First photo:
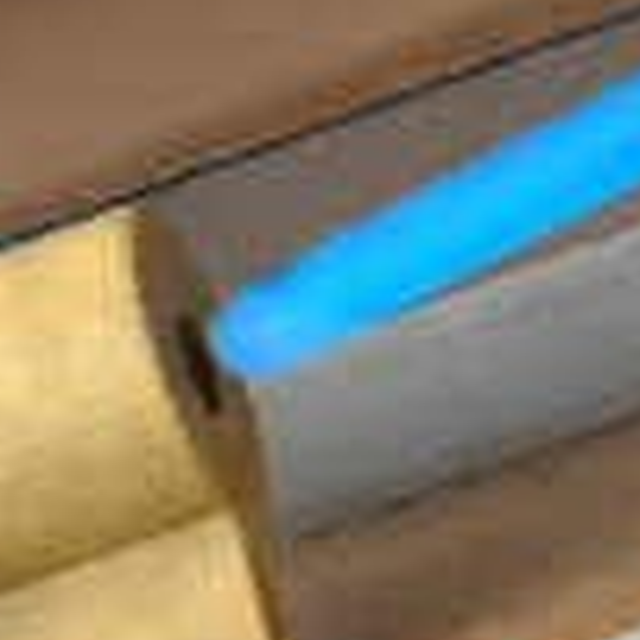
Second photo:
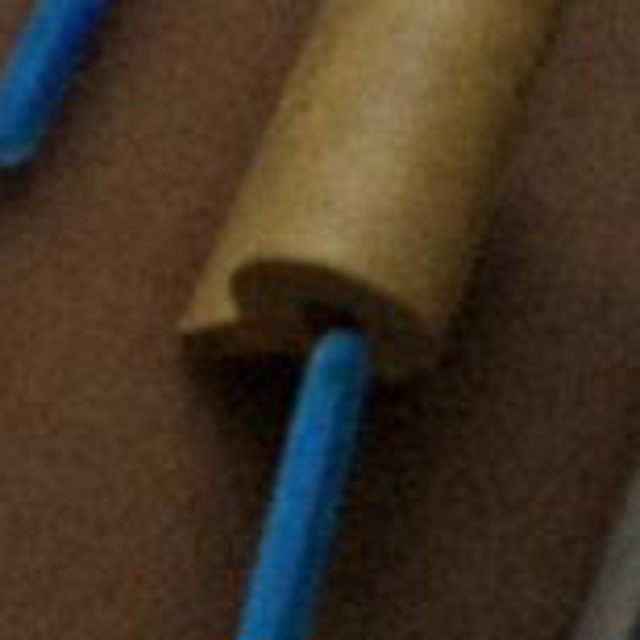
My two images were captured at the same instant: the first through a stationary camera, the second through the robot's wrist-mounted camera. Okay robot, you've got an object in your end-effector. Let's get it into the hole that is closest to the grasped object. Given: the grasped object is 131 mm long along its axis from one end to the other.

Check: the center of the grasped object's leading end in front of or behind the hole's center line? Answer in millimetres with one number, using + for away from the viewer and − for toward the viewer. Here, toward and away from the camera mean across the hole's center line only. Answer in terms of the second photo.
0.4
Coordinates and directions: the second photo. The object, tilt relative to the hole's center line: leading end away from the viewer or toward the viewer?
away
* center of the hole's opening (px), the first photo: (199, 363)
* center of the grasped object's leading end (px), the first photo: (214, 352)
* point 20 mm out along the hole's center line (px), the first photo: (503, 251)
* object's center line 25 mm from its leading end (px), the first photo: (576, 160)
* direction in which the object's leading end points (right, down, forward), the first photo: [-0.87, 0.47, 0.13]
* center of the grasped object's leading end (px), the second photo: (346, 338)
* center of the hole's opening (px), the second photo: (330, 322)
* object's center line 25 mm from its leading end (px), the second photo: (286, 577)
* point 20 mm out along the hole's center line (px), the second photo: (254, 509)
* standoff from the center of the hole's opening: 0.7 mm
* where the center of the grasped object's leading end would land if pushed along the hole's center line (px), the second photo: (348, 331)
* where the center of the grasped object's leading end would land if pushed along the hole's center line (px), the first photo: (204, 356)
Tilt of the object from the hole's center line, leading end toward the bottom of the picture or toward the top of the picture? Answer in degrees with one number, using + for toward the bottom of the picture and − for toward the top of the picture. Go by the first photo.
7.6
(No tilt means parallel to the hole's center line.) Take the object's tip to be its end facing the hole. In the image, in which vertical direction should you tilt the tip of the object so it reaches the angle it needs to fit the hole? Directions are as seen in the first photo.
Up
